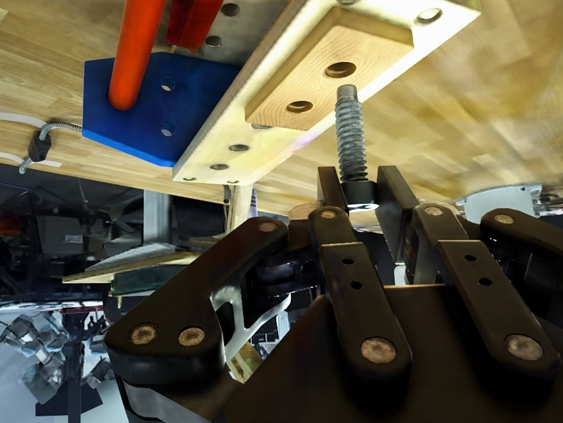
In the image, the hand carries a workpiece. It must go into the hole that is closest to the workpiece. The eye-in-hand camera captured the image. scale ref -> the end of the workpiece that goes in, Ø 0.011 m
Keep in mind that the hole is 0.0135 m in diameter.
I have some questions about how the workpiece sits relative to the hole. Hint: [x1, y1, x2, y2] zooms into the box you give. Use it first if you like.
[250, 10, 420, 180]
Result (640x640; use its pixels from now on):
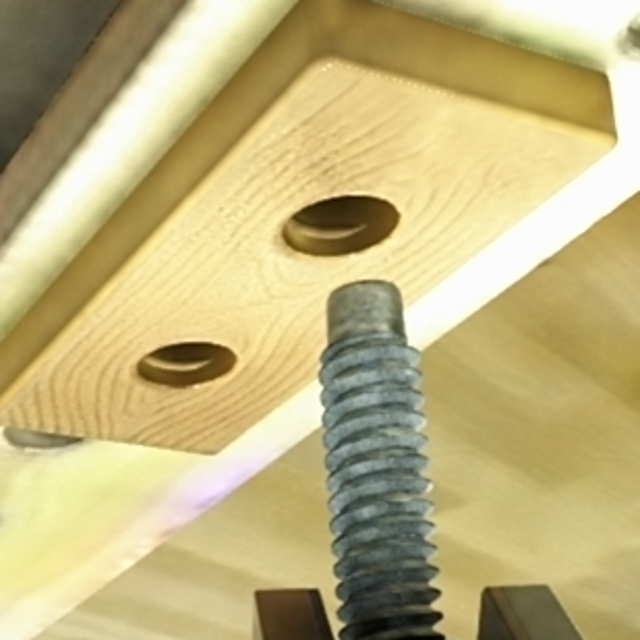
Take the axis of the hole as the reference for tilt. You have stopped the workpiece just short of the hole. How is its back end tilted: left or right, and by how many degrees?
Left, 1.8°
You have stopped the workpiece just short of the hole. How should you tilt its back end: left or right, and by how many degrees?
Right, 1.8°
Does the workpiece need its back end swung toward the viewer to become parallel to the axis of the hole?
yes
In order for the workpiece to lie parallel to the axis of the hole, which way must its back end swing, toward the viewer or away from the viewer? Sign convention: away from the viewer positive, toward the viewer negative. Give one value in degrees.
-3.8
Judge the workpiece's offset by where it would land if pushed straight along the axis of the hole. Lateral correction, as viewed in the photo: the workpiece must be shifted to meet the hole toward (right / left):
Left
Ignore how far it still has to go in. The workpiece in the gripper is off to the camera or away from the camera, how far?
To the camera, 6 mm.
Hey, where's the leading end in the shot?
[363, 292]
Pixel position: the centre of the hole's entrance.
[340, 228]
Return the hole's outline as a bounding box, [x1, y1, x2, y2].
[282, 196, 400, 259]
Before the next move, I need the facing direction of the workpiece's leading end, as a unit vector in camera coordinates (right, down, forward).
[-0.06, -0.99, 0.15]
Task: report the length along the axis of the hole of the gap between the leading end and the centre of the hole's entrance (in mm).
11
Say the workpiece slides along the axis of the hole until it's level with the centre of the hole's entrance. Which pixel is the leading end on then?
[352, 200]
